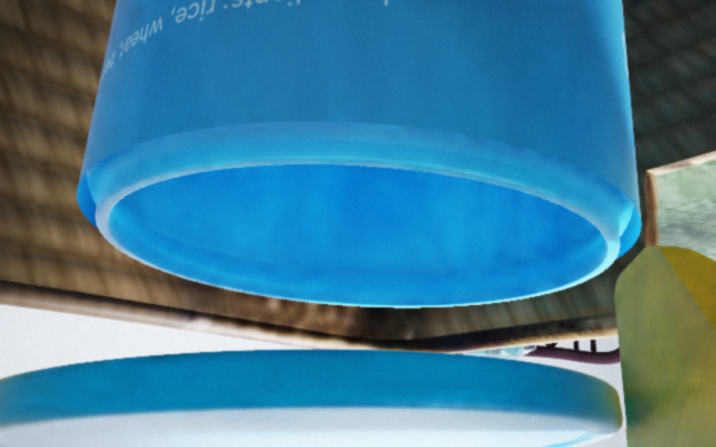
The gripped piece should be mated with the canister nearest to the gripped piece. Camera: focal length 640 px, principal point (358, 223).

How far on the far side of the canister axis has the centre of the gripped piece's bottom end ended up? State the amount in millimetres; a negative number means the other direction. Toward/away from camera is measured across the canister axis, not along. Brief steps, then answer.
Leading end at (303, 415), canister at (356, 259)
Gap along the axis ≈ 27.7 mm
Pushed straight on, it lands at (316, 258)
Its miss has a component of 1.5 px to the far side
Scale that way ≈ 1.41 px/mm
Offset = 1.5 / 1.41 = 1.1 mm
Final answer: 1.1
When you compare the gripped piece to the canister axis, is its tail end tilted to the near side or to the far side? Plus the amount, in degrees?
Near side, 6 degrees
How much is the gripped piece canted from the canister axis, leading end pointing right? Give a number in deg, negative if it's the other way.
-4
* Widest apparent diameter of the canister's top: 526 px
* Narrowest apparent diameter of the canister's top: 147 px
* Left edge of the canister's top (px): (106, 242)
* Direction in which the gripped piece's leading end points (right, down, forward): [-0.02, -0.91, 0.41]
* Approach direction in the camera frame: [0.06, -0.95, 0.31]
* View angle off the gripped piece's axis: 83 degrees
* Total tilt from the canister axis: 7 degrees
